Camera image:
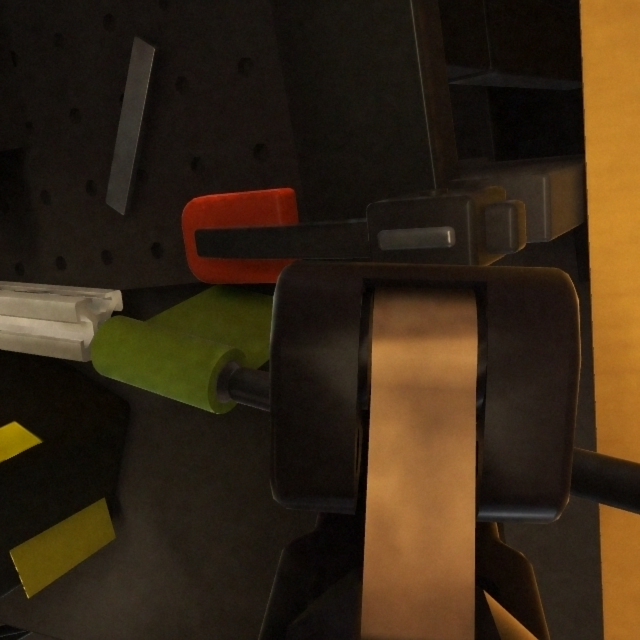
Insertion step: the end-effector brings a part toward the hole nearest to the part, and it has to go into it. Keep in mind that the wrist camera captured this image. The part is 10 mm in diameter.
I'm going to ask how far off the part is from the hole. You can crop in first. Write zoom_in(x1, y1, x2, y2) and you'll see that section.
zoom_in(190, 340, 290, 440)
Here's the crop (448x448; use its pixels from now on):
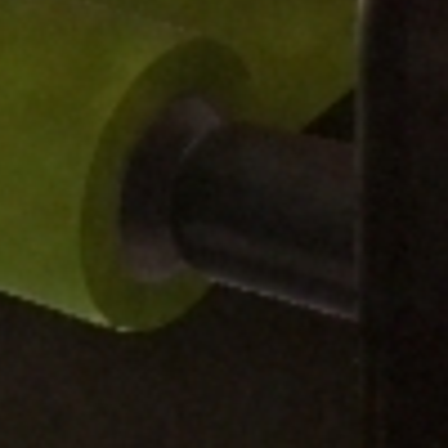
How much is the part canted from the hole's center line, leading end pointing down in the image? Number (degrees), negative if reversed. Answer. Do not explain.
+2
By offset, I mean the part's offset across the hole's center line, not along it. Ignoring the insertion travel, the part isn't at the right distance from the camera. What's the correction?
Bring it closer to the camera.
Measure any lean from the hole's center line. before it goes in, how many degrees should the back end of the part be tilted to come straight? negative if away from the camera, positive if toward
-5°
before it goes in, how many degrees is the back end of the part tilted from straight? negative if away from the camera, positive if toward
+5°
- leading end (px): [198, 191]
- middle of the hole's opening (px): [173, 185]
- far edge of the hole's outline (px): [219, 199]
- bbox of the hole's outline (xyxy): [118, 99, 226, 271]
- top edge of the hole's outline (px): [201, 100]
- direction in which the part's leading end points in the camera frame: [-0.83, -0.16, 0.53]
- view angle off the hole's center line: 57 degrees
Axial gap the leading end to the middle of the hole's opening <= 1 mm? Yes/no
yes
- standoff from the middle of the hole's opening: 0.5 mm
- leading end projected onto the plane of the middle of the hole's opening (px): [191, 189]
